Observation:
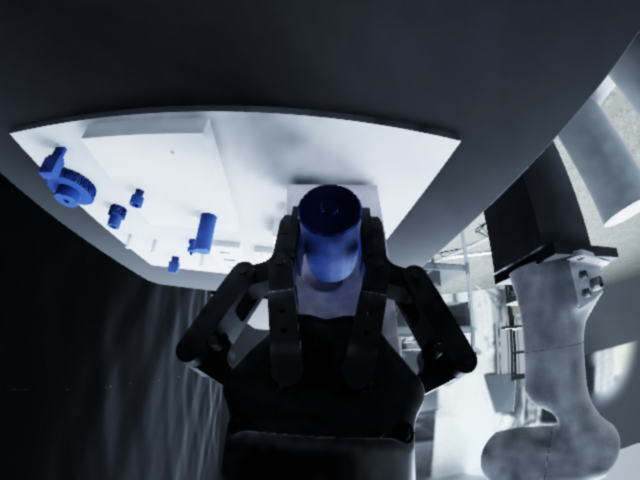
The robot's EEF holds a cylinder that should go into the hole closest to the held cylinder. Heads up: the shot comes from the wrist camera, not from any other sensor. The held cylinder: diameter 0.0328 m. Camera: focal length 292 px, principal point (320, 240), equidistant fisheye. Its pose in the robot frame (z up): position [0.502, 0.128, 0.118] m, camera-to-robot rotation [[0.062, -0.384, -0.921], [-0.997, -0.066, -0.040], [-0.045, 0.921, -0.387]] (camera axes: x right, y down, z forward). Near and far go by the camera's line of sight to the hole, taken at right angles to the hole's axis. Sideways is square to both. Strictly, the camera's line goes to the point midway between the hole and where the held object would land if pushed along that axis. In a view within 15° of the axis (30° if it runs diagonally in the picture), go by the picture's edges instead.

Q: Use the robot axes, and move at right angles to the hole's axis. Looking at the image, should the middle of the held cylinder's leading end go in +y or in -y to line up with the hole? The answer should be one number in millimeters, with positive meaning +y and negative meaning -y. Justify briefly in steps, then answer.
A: Move right ≈ -2.6 mm, along [-0.03, -0.95, 0.32]
Move away from the camera ≈ -5.2 mm, along [-0.01, -0.32, -0.95]
y: -2.6 × -0.95 + -5.2 × -0.32 = 4.1 mm
Answer: 4.1

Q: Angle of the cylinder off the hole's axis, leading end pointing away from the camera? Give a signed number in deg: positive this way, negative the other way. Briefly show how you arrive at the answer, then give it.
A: Leading end at (331, 260)
50 mm back along its center line: (330, 219)
If it were straight, that would be at (344, 229)
The difference has a component of 5.8 px away from the camera
At about 1.69 px/mm, that's 5.8 / 1.69 = 3.4 mm
Its rear end leans asin(3.4 / 50) = 4° that way, so its leading end points towards the camera
Answer: -4

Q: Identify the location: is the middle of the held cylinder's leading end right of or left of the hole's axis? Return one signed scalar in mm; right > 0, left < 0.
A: 2.6

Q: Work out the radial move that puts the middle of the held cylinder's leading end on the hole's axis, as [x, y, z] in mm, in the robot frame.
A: [0.1, 4.2, 4.1]

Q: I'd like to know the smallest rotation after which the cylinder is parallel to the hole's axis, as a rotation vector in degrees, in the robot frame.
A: [0, -7, -8]

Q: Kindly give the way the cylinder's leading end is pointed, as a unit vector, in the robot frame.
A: [-0.99, -0.11, 0.12]

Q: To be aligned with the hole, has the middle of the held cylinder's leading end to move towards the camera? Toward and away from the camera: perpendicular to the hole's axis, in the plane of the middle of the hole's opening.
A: Yes

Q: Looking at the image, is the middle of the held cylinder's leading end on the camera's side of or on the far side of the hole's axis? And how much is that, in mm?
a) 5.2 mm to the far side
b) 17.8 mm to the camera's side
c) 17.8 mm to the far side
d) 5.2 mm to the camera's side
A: a

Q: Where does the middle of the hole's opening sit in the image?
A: (324, 268)

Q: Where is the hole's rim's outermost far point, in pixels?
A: (332, 247)

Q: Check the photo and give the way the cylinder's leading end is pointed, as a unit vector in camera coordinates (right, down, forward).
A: [0.05, 0.50, 0.87]

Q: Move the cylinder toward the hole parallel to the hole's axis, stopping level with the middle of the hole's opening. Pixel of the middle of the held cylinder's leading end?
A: (330, 262)

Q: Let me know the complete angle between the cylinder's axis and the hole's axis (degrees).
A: 11
